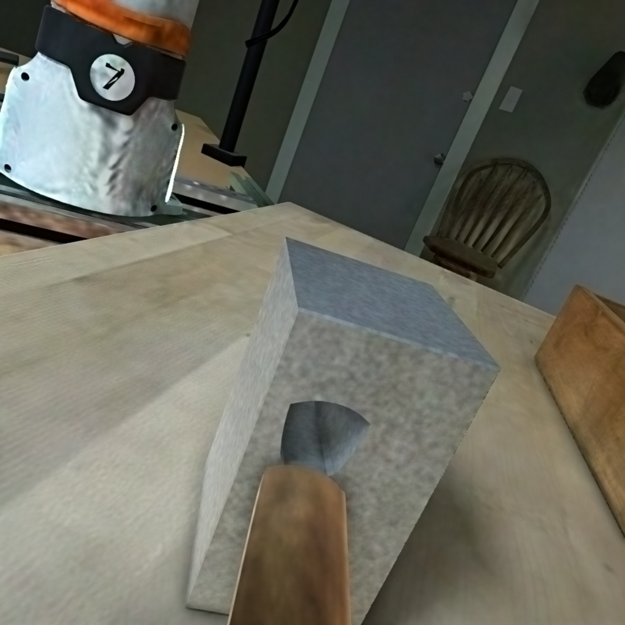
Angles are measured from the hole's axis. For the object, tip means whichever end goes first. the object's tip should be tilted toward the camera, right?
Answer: yes

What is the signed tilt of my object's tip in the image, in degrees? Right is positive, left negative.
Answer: 8°

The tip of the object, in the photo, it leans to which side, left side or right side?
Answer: right

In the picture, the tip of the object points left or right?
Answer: right

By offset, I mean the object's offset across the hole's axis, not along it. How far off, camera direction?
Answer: 1.9 mm too far from the camera.

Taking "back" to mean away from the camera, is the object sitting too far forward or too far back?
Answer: too far back

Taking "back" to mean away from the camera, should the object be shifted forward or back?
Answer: forward

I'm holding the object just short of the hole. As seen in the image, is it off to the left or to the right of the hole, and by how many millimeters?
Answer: To the left, 5.4 mm

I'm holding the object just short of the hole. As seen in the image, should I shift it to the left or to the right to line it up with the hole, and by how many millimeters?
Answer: To the right, 5.4 mm
